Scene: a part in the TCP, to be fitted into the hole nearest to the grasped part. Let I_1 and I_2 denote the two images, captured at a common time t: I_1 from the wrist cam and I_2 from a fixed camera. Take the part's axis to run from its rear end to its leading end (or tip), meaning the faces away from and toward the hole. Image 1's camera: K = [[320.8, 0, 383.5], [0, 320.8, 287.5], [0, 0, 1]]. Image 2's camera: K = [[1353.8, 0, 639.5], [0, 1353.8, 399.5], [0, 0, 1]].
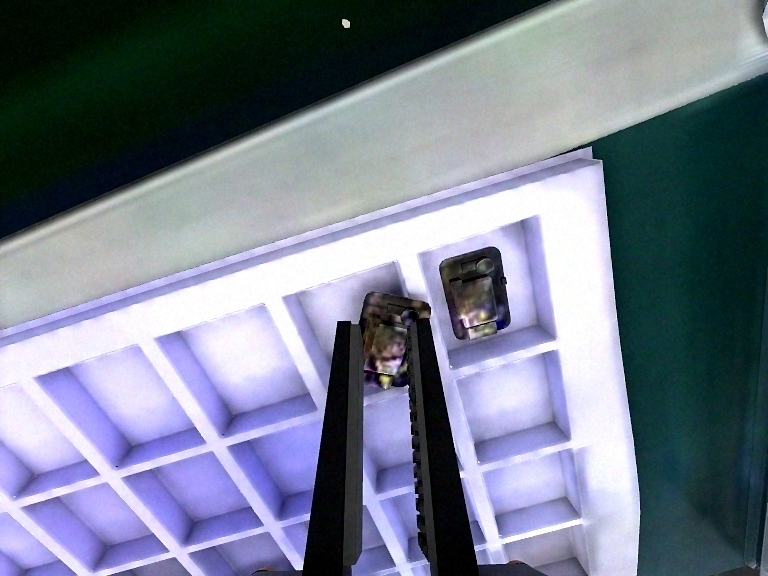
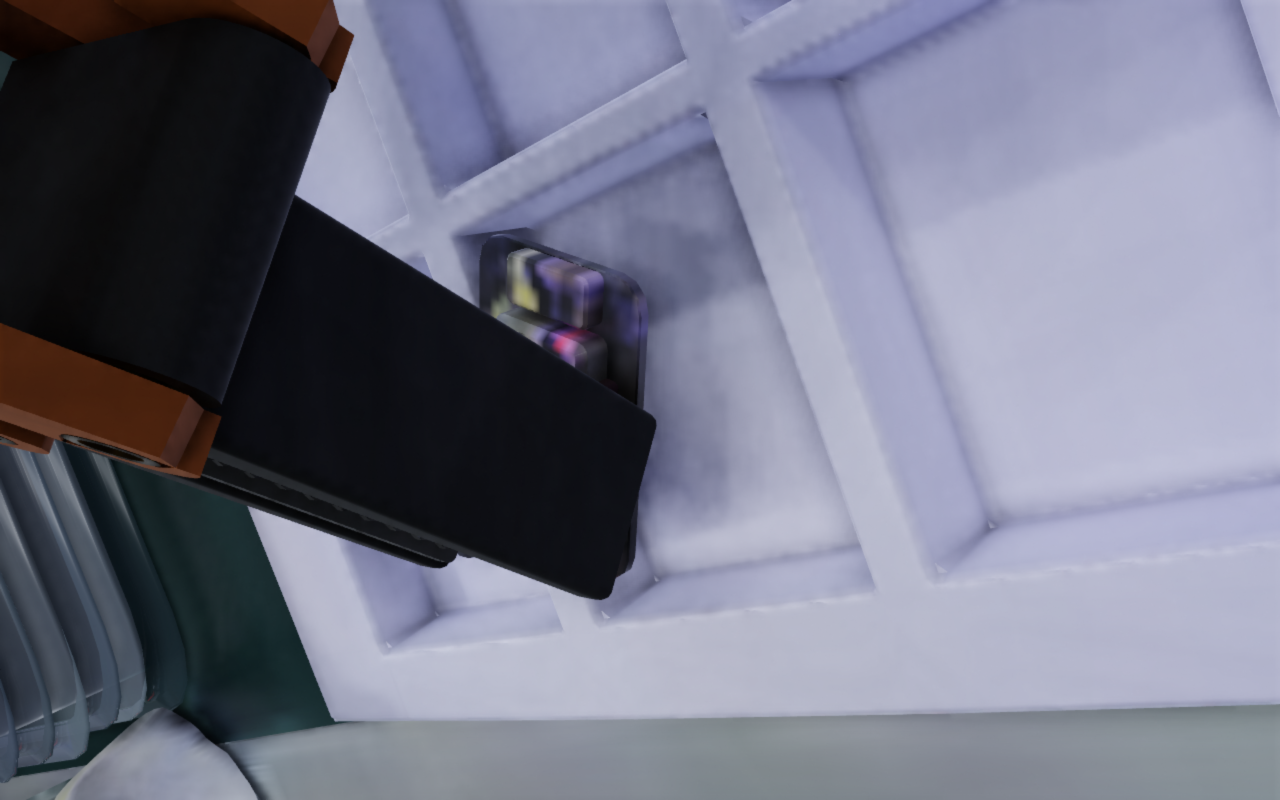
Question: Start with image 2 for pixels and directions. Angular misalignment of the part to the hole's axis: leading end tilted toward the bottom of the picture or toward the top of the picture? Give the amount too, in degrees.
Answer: up, 1 deg
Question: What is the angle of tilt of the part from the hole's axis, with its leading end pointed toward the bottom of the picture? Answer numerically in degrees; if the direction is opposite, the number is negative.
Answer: -1
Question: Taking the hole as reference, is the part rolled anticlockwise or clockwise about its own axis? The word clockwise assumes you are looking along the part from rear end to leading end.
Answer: clockwise
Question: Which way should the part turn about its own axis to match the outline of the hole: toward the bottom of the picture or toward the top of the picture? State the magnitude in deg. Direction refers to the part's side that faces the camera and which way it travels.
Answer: up, 31 deg
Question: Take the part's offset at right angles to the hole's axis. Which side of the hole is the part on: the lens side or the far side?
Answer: the far side
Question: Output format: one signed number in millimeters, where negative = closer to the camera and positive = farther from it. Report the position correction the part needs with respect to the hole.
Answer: -9.9
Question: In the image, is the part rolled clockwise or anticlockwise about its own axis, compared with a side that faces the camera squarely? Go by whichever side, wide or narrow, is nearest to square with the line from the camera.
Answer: clockwise
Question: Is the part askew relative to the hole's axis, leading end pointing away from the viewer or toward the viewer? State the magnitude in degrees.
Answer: away, 1 deg
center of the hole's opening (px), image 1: [362, 339]
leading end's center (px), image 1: [388, 341]
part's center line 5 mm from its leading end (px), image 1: [388, 347]
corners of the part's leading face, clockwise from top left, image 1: [366, 288], [433, 302], [407, 387], [346, 376]
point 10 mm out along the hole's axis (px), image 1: [362, 352]
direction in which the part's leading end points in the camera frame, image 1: [-0.04, -0.34, 0.94]
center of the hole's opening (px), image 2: [642, 396]
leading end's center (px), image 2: [560, 406]
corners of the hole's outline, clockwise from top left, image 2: [449, 234], [701, 104], [876, 591], [595, 627]
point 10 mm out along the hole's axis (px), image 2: [584, 420]
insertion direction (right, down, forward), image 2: [0.66, -0.28, 0.69]
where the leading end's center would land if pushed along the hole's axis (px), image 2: [583, 397]
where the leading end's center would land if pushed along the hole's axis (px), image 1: [387, 336]
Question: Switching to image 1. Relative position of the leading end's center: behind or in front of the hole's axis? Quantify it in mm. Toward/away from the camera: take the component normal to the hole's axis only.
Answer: in front, 0.7 mm
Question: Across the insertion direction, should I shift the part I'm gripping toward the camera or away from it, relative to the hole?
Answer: I should shift it away from the camera.
